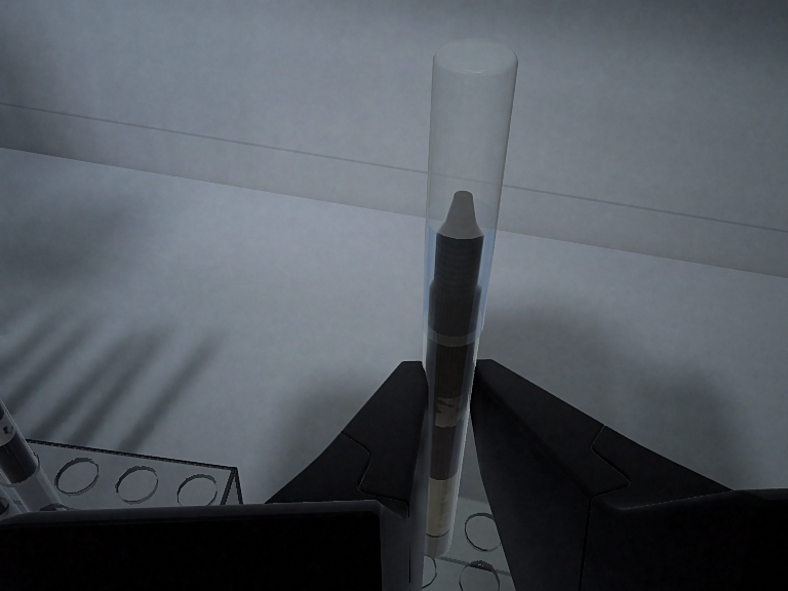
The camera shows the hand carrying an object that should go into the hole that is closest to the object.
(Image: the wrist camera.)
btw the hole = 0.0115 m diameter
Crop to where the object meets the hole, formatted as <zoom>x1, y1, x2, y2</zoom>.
<zoom>360, 451, 500, 591</zoom>
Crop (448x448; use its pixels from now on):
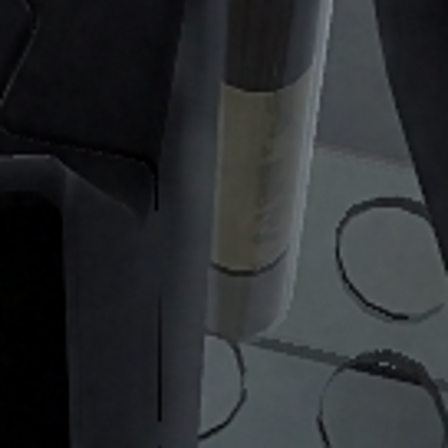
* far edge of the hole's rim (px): (198, 308)
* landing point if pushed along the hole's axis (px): (210, 375)
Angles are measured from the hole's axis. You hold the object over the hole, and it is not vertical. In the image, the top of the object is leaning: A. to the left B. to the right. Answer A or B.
A
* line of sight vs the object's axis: 23.2 degrees
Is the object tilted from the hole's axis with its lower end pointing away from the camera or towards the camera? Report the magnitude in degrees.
away, 2.4 degrees
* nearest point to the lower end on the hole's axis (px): (204, 281)
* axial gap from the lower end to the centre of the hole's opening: 18.3 mm
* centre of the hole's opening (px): (181, 369)
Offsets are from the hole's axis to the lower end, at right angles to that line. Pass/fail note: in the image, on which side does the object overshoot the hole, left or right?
Right
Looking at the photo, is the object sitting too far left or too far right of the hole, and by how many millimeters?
Too far right, 2.7 mm
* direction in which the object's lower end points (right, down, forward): [0.01, 0.72, 0.70]
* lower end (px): (235, 288)
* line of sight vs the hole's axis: 22.7 degrees
